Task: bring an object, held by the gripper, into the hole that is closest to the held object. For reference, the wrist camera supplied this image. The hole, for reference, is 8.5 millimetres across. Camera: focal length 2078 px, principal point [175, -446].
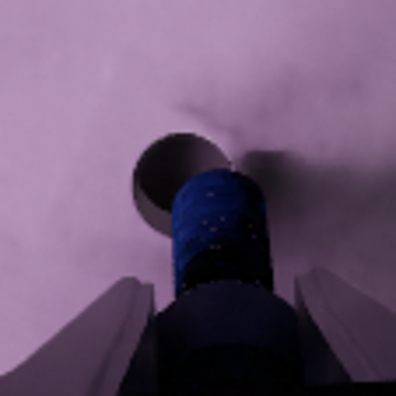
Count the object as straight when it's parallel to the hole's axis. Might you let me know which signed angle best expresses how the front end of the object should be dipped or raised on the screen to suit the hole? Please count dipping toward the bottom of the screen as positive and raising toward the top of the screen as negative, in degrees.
+23°
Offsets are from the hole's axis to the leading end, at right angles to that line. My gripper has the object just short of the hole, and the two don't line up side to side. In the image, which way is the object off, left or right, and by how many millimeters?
Right, 2.9 mm
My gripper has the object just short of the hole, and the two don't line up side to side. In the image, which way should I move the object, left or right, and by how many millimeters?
Left, 2.9 mm
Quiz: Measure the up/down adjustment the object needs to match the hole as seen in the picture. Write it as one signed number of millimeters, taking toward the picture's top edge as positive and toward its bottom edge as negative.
+1.2 mm
